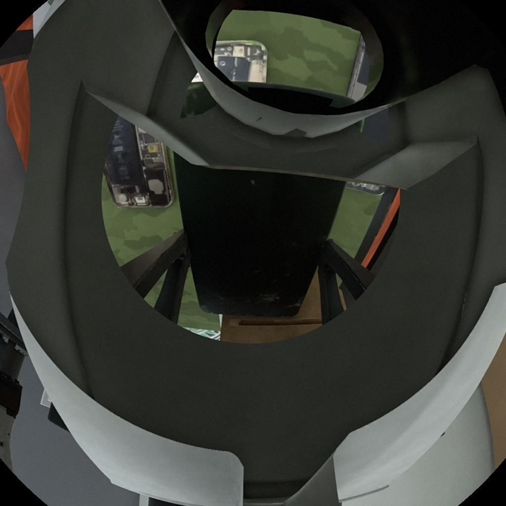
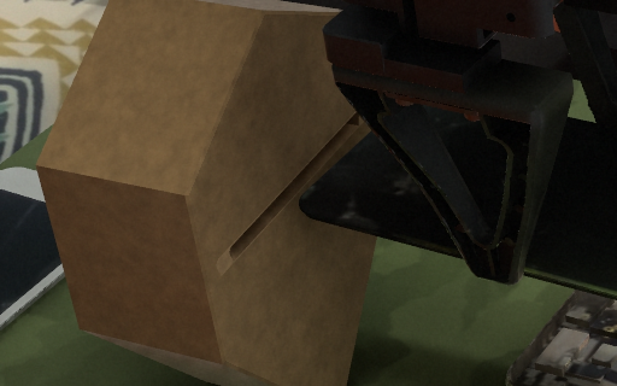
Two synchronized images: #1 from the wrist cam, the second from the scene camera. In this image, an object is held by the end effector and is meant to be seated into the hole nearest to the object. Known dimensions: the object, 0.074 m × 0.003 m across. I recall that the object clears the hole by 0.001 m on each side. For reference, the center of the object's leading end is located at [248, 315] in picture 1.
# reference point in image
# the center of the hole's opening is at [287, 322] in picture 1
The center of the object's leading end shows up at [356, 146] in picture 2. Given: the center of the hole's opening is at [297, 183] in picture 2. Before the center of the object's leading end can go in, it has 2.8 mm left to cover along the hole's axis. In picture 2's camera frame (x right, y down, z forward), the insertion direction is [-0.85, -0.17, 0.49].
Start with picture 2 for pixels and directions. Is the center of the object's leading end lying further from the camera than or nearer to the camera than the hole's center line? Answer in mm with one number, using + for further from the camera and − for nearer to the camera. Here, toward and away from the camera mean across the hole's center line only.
27
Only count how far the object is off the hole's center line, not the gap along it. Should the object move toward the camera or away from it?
toward
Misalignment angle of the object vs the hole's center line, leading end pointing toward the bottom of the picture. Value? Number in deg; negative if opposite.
-2.8
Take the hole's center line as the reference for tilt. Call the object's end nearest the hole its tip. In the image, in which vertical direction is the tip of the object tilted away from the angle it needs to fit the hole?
Up
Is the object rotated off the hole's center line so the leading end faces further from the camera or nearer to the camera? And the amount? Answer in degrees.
3.8° further
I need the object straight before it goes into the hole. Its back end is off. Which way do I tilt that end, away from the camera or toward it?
Away from the camera.
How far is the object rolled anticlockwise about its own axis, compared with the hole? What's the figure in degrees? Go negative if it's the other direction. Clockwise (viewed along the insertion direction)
-0.3
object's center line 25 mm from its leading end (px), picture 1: [250, 297]
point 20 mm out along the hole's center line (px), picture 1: [290, 309]
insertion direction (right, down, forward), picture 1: [0.02, 0.71, 0.70]
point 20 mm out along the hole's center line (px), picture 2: [355, 195]
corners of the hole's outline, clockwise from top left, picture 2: [357, 110], [359, 124], [231, 263], [228, 249]
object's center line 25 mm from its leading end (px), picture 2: [425, 163]
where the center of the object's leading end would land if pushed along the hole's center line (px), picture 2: [348, 145]
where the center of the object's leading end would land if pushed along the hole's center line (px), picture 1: [248, 316]
